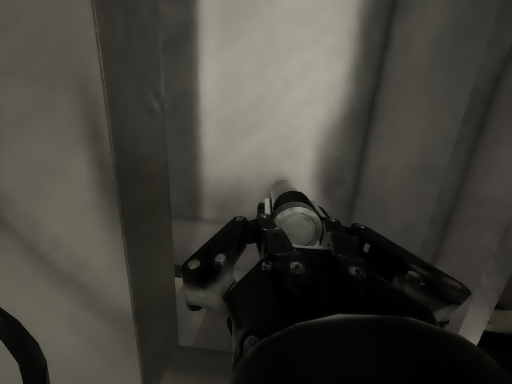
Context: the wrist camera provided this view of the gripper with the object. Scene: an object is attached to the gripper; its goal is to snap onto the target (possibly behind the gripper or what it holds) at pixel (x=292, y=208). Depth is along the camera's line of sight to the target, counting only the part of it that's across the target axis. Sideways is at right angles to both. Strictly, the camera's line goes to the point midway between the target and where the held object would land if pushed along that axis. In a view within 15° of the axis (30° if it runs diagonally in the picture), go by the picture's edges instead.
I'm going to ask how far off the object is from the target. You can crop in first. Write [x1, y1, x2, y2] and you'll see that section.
[250, 160, 350, 260]
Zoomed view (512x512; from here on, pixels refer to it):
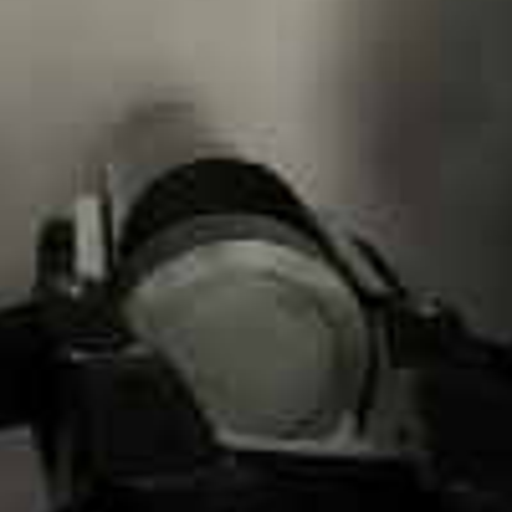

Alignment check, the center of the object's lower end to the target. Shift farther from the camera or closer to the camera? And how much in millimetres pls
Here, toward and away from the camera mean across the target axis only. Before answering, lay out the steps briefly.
Leading end at (222, 325), target at (215, 250)
Gap along the axis ≈ 35.0 mm
Pushed straight on, it lands at (196, 258)
Its miss has a component of 0.3 px farther from the camera
Scale that way ≈ 4.48 px/mm
Offset = 0.3 / 4.48 = 0.1 mm
Answer: closer, 0.1 mm
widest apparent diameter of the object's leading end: 243 px
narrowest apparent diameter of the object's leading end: 212 px
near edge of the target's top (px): (177, 165)
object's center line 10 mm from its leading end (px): (233, 354)
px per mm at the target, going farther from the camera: 4.5
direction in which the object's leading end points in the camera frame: [0.06, -0.28, 0.96]
